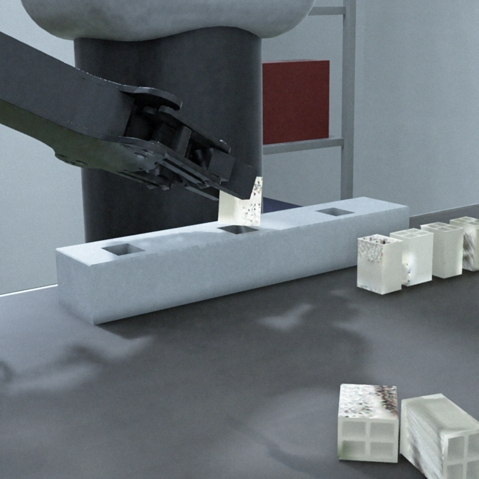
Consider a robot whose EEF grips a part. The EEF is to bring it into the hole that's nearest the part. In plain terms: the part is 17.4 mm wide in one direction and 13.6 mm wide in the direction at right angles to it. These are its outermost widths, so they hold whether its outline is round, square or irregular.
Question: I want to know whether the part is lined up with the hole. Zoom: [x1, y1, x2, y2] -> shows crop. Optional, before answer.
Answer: [190, 170, 290, 270]
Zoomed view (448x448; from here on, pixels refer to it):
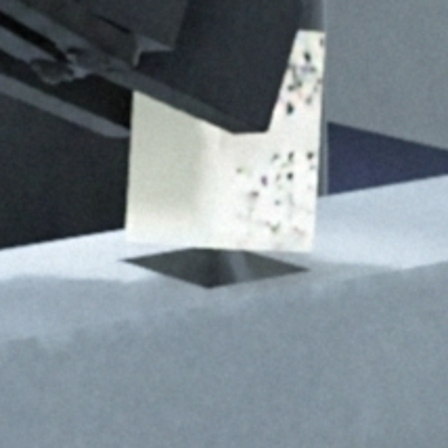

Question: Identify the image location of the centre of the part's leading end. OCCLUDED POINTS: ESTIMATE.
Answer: [218, 246]

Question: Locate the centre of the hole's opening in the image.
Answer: [213, 265]

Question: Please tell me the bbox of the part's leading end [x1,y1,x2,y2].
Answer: [123, 240, 315, 252]

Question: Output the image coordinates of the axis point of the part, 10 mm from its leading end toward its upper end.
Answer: [223, 156]

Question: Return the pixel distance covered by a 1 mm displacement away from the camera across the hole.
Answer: 2.1

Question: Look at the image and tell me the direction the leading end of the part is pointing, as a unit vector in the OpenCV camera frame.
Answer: [-0.06, 1.00, 0.03]

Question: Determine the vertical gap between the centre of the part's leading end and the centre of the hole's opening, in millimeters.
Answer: 2.5

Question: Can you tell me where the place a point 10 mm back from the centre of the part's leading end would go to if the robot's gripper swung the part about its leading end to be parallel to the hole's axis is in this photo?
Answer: [217, 157]

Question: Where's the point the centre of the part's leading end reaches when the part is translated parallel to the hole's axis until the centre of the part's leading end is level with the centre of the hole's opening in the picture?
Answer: [218, 268]

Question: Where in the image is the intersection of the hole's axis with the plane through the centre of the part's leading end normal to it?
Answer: [213, 243]

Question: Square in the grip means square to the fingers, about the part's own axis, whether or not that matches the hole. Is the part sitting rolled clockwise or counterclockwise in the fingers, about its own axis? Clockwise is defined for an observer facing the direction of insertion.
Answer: Counterclockwise

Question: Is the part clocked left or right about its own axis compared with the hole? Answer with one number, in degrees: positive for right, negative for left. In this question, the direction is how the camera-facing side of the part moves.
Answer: 1.0

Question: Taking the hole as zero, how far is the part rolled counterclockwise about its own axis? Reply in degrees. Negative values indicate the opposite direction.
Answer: 1.0

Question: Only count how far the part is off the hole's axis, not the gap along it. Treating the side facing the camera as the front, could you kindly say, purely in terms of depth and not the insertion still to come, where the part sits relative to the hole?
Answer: In front of it

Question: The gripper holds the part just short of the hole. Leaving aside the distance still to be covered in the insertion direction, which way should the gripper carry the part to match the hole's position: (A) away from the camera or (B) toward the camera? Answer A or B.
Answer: A

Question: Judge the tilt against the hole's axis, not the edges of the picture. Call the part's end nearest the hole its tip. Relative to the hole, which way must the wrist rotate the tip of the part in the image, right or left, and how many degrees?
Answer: Right, 4.1 degrees

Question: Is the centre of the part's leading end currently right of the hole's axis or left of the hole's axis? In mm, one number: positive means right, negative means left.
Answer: 0.6

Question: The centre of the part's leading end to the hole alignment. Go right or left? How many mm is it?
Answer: 0.6 mm left

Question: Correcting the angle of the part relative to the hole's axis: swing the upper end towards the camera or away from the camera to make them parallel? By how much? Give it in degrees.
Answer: 12.3 deg towards

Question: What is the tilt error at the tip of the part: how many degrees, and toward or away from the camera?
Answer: 12.3° toward the camera

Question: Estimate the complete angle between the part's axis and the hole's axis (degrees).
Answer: 13.0
